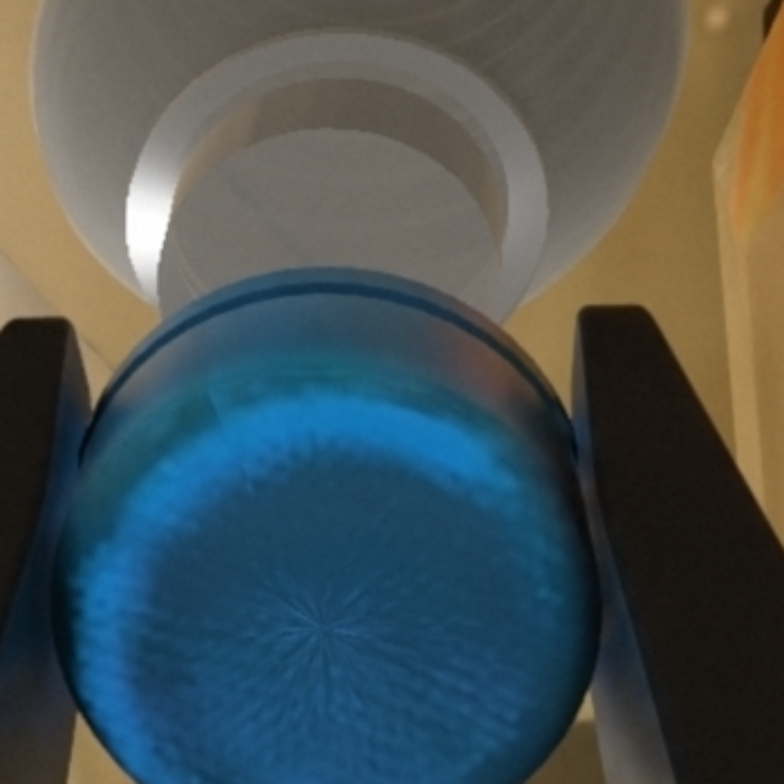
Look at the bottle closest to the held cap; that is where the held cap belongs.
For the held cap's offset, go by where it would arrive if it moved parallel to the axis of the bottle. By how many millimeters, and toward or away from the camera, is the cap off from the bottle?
1.9 mm toward the camera.

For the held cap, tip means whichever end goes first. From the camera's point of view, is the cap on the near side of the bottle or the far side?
The near side.

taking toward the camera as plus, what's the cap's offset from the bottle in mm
+1.9 mm

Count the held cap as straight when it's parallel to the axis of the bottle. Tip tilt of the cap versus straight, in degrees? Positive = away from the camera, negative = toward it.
+9°
